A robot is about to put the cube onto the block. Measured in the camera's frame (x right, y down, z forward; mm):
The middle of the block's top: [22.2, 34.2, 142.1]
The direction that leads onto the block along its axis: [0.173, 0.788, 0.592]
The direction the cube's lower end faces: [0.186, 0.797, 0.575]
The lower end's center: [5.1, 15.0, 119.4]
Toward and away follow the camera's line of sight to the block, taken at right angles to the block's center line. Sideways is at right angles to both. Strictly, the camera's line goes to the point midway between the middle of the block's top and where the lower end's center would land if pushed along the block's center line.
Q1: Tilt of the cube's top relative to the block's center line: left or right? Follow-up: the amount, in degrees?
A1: 1° left
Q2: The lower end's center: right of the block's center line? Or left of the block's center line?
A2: left
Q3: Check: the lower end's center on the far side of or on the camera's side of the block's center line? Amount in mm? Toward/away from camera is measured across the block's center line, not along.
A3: 6 mm to the camera's side
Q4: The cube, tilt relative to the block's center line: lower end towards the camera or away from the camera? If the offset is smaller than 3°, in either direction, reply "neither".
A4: neither
